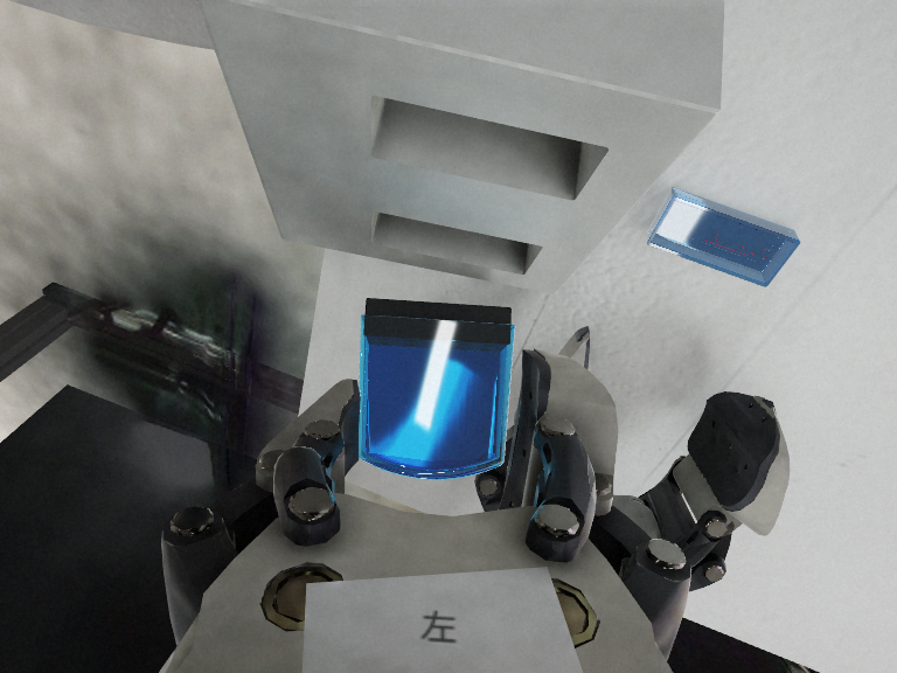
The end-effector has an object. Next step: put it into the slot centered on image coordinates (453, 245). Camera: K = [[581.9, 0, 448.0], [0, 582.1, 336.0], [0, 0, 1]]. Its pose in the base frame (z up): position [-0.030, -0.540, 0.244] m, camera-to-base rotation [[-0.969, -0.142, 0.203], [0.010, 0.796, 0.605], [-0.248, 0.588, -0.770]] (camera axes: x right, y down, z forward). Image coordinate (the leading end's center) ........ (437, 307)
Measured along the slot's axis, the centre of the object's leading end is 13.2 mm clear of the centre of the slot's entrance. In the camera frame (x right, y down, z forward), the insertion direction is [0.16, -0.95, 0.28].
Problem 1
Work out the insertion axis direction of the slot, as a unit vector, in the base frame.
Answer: [0.03, -0.58, -0.81]
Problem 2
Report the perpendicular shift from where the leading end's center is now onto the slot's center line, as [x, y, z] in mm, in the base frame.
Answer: [-6.1, -16.8, 11.7]
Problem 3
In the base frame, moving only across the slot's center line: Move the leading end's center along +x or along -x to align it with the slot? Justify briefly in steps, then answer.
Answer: Move right ≈ 1.3 mm, along [-0.97, 0.16, -0.16]
Move farther from the camera ≈ -21.3 mm, along [0.23, 0.80, -0.56]
x: 1.3 × -0.97 + -21.3 × 0.23 = -6.2 mm
=> -x
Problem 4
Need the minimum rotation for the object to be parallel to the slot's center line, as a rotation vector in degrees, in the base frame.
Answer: [6, 5, -3]
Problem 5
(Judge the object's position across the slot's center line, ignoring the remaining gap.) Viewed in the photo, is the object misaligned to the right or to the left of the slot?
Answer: Left
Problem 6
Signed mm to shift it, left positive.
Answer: -1.3 mm
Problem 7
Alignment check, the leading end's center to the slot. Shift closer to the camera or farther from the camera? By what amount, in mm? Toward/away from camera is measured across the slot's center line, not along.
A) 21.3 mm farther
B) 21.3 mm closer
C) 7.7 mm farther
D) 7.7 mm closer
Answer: B
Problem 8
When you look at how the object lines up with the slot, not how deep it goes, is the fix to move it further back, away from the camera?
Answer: No
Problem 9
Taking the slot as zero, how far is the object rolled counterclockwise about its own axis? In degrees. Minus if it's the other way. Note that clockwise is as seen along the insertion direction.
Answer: +2
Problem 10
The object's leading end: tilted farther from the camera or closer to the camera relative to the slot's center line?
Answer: Closer
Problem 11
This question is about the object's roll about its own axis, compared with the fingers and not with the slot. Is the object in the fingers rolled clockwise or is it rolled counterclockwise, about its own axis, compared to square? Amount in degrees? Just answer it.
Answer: 2 degrees clockwise
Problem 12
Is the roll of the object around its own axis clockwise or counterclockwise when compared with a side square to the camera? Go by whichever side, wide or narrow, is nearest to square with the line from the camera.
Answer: Clockwise
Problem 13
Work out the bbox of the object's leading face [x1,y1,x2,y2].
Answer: [366, 295, 511, 317]
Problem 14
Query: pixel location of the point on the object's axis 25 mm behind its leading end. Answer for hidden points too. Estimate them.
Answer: (434, 382)
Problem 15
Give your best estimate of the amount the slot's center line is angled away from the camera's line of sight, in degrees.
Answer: 65
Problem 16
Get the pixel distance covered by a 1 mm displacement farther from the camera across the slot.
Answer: 1.4
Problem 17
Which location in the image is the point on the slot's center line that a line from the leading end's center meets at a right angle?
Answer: (446, 285)
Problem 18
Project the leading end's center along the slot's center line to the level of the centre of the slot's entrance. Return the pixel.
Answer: (444, 271)
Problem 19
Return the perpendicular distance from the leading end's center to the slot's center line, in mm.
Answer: 21.4
